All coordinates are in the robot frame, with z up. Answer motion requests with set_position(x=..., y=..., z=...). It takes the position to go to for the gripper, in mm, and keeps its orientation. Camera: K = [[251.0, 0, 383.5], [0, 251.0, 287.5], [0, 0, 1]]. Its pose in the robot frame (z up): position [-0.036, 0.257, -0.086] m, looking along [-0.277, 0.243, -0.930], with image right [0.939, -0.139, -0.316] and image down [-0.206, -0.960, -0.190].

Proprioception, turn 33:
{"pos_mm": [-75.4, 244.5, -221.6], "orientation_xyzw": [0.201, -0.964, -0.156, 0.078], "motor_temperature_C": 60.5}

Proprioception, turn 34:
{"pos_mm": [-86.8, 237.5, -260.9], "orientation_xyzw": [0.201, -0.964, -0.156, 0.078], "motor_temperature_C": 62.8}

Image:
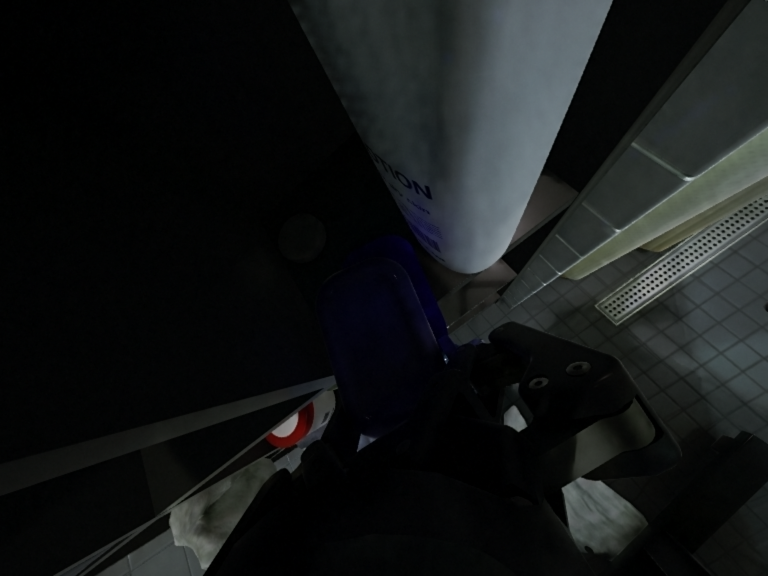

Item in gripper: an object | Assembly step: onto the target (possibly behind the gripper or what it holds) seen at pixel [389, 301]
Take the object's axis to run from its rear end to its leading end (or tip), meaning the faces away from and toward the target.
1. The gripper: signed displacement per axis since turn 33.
[-11.4, -7.0, -39.3]
